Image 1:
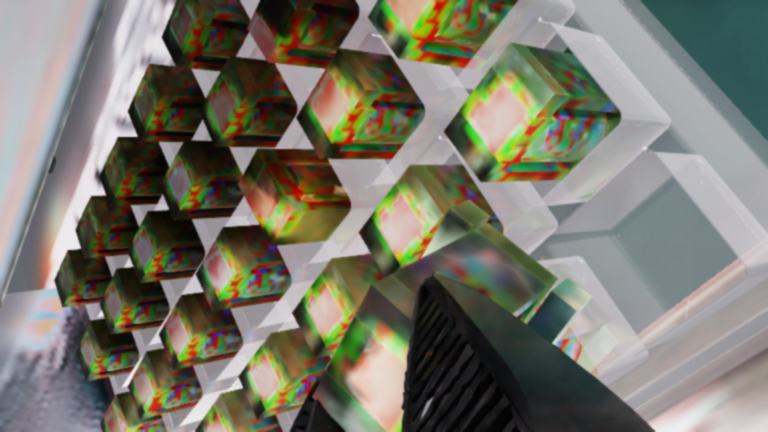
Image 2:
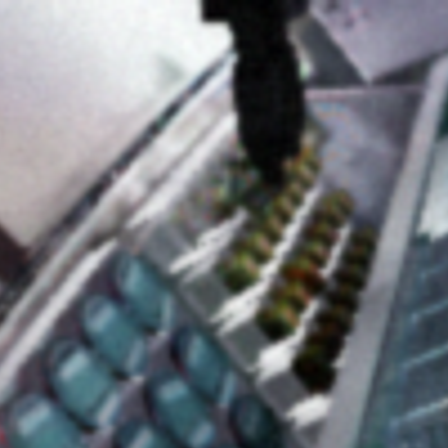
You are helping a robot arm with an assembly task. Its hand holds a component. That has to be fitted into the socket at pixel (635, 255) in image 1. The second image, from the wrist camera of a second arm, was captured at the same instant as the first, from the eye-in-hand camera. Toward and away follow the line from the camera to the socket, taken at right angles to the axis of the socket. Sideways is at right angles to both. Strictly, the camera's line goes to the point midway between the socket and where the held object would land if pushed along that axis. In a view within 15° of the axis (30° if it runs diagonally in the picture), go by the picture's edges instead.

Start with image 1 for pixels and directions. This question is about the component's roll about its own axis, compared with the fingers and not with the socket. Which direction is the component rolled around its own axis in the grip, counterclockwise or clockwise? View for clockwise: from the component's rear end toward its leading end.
counterclockwise

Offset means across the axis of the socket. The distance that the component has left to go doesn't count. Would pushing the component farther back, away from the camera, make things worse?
Yes

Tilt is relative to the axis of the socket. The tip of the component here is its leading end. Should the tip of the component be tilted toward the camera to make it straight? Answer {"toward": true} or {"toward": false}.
{"toward": true}

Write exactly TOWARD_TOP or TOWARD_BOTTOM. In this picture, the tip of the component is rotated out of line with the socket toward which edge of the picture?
TOWARD_TOP

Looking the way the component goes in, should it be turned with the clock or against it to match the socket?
With it

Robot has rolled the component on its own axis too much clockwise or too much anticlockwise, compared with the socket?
anticlockwise

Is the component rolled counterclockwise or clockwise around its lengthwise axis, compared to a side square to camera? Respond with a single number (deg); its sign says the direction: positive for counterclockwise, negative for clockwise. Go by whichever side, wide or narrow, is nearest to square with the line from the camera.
17.4
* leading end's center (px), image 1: [504, 289]
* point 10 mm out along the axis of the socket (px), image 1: [615, 259]
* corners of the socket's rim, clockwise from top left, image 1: [540, 238], [645, 142], [754, 275], [625, 364]
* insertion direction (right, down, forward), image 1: [0.73, -0.05, 0.69]
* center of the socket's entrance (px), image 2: [192, 228]
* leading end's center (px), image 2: [238, 206]
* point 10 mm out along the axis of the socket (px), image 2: [203, 222]
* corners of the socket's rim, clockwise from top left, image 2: [182, 199], [216, 239], [203, 258], [168, 216]
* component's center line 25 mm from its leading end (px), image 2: [260, 185]
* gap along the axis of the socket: 32 mm
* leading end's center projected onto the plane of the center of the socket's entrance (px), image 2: [203, 226]
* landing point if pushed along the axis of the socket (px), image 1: [576, 275]

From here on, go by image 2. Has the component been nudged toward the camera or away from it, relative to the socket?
Away from it

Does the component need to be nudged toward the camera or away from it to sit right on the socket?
Toward it
